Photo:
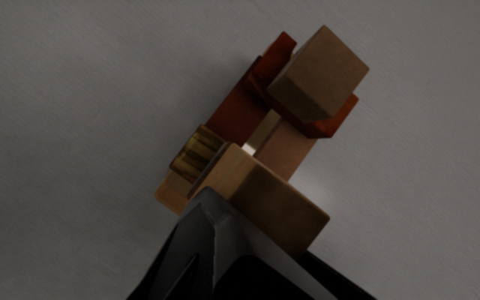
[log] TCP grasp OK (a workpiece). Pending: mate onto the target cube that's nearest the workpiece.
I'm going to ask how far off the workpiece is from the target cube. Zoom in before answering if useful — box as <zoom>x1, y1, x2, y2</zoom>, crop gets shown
<zoom>150, 110, 320, 280</zoom>
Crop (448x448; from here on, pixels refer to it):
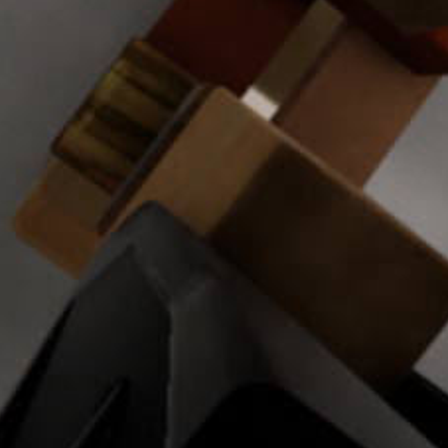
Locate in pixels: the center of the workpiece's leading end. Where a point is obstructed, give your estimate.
(234, 219)
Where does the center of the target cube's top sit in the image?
(225, 209)
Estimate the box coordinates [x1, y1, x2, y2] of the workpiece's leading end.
[92, 82, 363, 341]
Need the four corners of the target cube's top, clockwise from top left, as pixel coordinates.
(207, 78), (352, 188), (243, 339), (91, 232)
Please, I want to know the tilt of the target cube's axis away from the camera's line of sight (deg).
12°
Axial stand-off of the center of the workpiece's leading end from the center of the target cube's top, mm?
Hard to tell from nearly end-on: roughly 0 to 9 mm. A side view would help.
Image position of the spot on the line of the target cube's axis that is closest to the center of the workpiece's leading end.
(230, 217)
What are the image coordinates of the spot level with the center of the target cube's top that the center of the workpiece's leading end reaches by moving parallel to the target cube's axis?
(229, 211)
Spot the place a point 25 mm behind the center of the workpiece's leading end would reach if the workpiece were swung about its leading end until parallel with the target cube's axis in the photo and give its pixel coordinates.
(265, 267)
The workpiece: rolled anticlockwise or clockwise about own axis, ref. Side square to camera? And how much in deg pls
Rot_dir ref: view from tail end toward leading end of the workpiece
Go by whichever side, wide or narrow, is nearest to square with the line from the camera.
Anticlockwise, 24°
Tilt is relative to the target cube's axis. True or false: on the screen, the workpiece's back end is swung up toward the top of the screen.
False
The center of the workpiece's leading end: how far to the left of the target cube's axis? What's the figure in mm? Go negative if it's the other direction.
-0.6
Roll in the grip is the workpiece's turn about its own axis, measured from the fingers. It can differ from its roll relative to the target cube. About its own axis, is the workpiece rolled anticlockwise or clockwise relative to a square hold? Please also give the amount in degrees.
Clockwise, 1°
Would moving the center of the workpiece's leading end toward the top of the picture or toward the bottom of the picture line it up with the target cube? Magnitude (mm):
Up, 0.2 mm
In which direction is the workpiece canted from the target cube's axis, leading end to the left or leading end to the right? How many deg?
Left, 6°
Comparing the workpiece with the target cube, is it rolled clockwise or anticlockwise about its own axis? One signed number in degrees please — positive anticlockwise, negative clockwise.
+1
